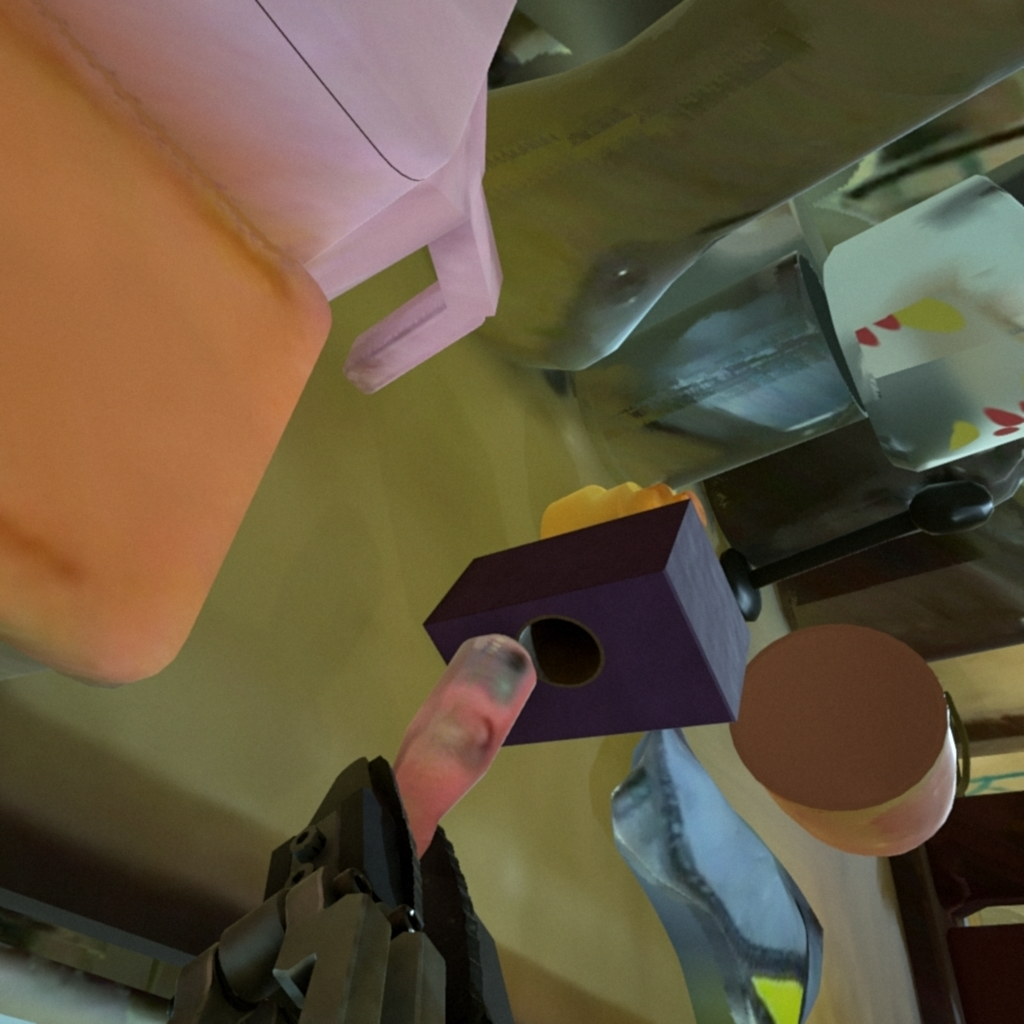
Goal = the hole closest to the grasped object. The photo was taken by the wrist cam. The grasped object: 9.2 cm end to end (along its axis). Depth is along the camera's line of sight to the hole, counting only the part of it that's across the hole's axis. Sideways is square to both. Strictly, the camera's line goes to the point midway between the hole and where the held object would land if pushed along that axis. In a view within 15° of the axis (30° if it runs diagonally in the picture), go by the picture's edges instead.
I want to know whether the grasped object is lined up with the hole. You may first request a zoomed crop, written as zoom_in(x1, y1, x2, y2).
zoom_in(290, 500, 760, 970)
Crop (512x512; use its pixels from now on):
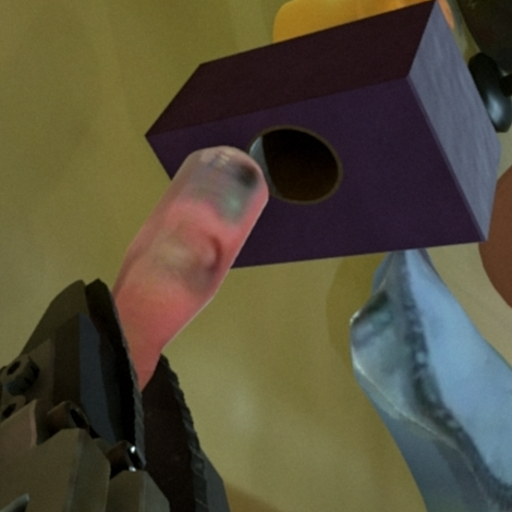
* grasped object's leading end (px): [234, 167]
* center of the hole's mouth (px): [293, 166]
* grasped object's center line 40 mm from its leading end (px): [152, 299]
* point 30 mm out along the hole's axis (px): [254, 244]
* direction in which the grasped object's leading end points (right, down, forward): [0.43, -0.57, 0.70]
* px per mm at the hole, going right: 3.8
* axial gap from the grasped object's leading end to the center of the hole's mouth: 17.1 mm
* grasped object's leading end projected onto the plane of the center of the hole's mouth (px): [258, 127]
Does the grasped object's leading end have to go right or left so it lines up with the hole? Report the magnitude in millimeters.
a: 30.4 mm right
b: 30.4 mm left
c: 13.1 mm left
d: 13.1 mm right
d
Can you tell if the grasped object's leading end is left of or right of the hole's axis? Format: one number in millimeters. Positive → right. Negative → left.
-13.1
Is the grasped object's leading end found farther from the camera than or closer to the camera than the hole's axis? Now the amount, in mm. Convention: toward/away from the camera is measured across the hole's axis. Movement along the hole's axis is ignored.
closer, 5.9 mm
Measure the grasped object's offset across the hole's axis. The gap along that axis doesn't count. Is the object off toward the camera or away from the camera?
toward the camera
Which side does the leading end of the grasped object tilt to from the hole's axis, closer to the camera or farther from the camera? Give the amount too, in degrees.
closer, 9 deg
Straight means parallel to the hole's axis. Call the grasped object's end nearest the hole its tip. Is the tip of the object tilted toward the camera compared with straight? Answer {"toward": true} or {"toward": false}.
{"toward": true}
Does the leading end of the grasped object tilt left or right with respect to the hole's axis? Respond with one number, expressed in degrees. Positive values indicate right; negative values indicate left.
1
